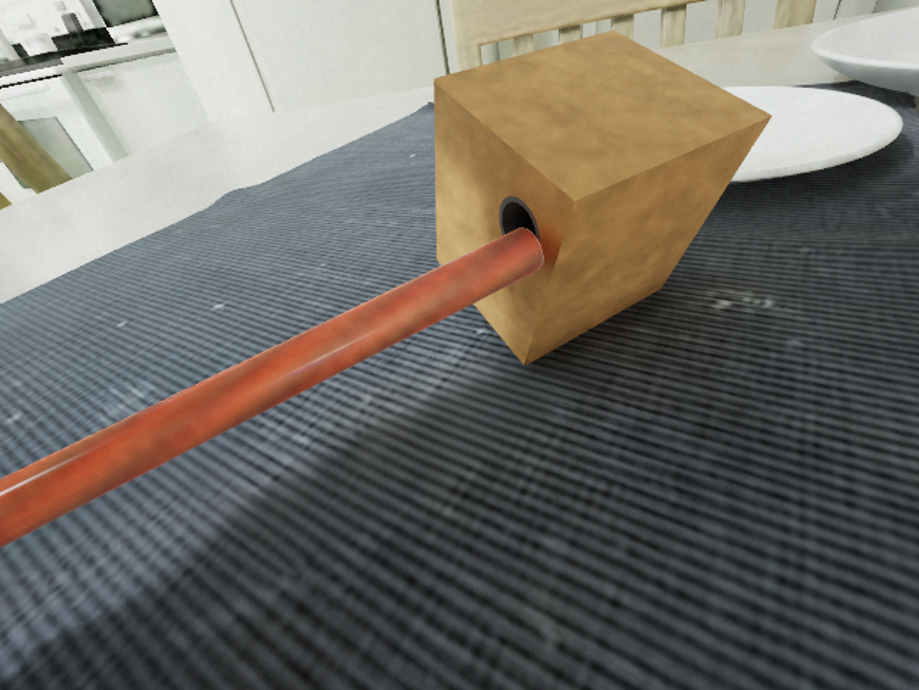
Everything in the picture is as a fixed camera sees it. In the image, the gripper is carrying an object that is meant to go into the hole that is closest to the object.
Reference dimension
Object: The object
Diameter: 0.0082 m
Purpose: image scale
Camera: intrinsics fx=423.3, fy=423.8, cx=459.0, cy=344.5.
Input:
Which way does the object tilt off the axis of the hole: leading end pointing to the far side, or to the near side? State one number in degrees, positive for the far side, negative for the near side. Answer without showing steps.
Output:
-6

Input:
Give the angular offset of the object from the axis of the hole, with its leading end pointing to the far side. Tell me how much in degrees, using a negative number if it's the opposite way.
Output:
-6

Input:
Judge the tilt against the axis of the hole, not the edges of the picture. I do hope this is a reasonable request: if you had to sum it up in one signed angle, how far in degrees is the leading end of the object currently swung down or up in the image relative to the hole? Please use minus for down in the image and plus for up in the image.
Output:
+2°

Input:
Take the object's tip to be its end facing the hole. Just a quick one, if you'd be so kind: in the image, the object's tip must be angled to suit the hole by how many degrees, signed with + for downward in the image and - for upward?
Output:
+2°

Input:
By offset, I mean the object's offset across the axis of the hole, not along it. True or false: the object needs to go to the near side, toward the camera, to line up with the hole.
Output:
False

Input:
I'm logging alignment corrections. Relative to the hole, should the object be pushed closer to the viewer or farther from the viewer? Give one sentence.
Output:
It should be pushed farther from the viewer.
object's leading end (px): (530, 248)
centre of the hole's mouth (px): (518, 229)
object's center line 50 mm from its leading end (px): (263, 381)
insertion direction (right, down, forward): [0.84, -0.43, 0.32]
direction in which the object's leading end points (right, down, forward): [0.86, -0.46, 0.22]
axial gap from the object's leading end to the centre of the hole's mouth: 2.7 mm
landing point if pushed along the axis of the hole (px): (542, 243)
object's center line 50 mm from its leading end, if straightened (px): (253, 375)
